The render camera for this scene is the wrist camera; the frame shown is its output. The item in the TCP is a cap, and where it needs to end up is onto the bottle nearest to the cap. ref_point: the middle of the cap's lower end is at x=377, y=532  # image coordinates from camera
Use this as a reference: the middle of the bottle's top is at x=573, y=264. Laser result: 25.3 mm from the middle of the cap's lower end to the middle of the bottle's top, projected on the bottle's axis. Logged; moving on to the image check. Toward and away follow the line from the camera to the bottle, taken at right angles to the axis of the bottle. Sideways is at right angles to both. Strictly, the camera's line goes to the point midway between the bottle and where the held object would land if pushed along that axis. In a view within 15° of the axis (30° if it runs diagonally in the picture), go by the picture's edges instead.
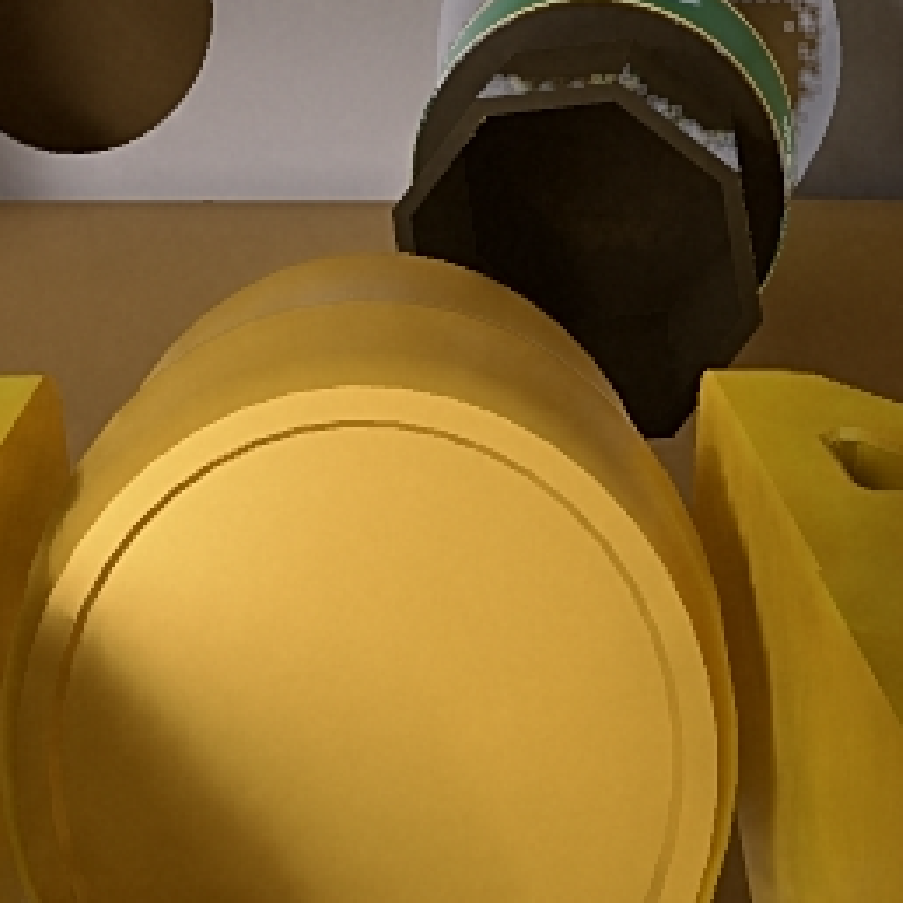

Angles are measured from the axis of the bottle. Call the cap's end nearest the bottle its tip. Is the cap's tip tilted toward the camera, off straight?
No.

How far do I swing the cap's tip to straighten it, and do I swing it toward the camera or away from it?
10°, toward the camera

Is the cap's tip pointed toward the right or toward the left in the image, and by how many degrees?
Toward the left, 6°

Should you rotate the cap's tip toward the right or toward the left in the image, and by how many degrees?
Toward the right, 6°

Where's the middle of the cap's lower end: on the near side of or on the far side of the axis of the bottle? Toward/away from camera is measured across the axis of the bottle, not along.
Far side

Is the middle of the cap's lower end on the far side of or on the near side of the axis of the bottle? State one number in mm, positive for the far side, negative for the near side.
14
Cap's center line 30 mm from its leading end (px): x=367, y=716
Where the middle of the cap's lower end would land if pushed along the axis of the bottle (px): x=438, y=403
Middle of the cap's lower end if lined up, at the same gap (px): x=544, y=362
